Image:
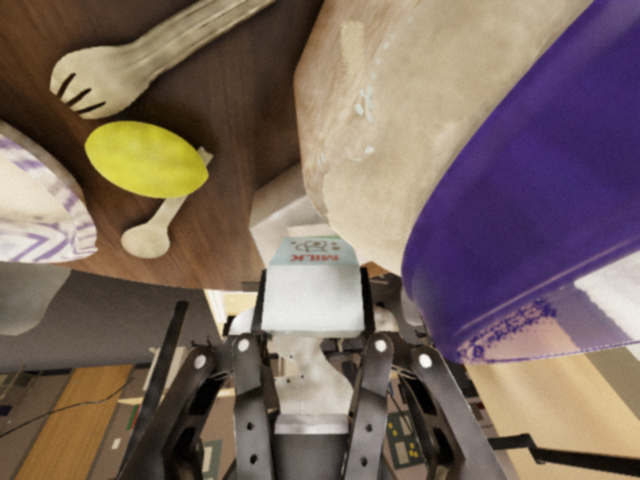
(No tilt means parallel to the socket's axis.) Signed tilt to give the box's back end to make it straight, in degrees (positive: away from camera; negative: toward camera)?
+31°
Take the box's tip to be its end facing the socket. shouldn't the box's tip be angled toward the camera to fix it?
yes
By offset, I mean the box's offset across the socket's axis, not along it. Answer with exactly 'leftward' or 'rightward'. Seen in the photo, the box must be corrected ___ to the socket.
rightward
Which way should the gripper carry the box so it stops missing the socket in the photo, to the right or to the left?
It should carry it to the right.
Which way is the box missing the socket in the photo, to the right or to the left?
It's missing it to the left.
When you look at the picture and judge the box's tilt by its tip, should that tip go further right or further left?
The tip should go further left.
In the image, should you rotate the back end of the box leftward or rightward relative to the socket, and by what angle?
Rightward, 5°
